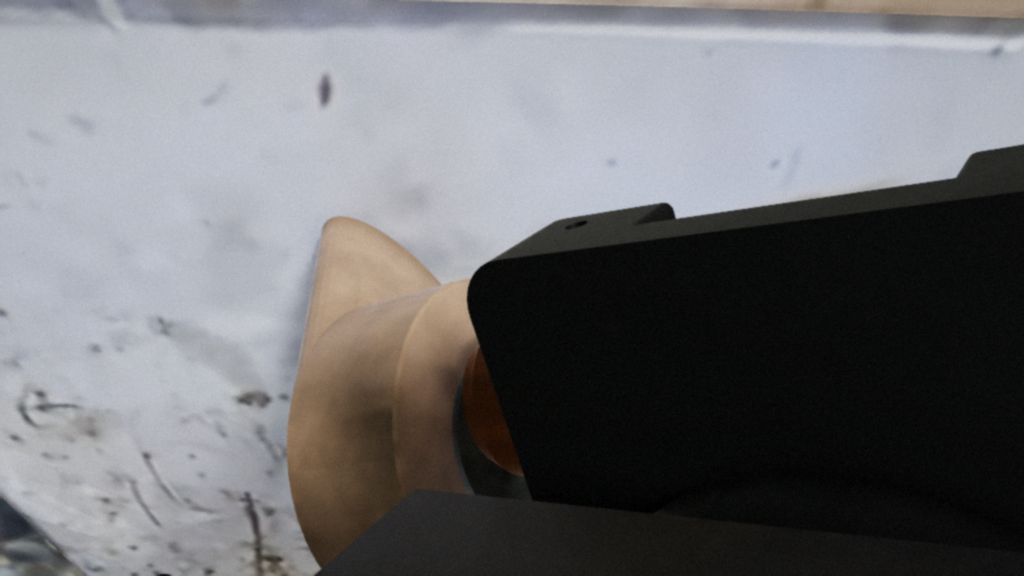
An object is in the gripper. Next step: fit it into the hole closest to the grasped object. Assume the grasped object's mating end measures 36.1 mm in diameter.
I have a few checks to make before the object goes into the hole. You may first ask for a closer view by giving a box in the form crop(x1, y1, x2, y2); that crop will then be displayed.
crop(220, 90, 680, 550)
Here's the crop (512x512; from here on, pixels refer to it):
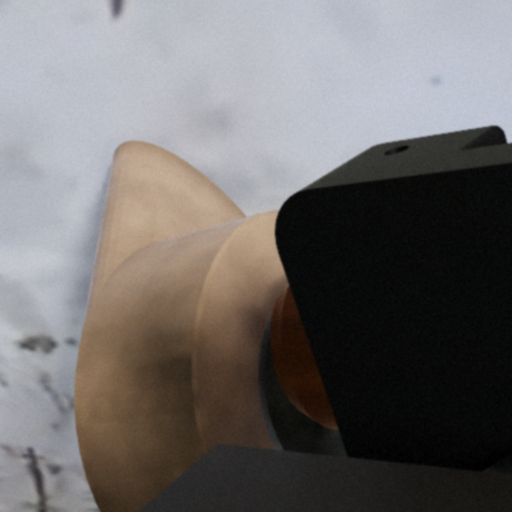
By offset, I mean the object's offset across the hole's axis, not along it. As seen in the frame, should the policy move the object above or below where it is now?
Below
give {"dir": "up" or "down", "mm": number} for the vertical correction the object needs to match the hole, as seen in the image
{"dir": "down", "mm": 9.3}
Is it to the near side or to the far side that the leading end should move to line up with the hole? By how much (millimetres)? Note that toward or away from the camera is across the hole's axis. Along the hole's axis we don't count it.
far side, 12.3 mm
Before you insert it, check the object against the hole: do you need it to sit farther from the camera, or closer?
Farther
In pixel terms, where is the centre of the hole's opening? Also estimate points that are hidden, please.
[315, 388]
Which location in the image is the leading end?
[312, 346]
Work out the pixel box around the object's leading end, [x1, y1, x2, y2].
[267, 273, 351, 420]
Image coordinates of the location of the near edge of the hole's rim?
[265, 397]
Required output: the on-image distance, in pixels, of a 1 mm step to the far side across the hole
2.4
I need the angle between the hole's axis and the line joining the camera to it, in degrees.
57°
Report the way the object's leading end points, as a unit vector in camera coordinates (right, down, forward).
[-0.83, 0.19, 0.53]
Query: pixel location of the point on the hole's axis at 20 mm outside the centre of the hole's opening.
[390, 377]
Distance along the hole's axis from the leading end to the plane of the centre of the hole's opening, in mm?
8.9 mm
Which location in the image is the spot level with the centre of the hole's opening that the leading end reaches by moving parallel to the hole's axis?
[279, 351]
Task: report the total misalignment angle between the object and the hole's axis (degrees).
2°
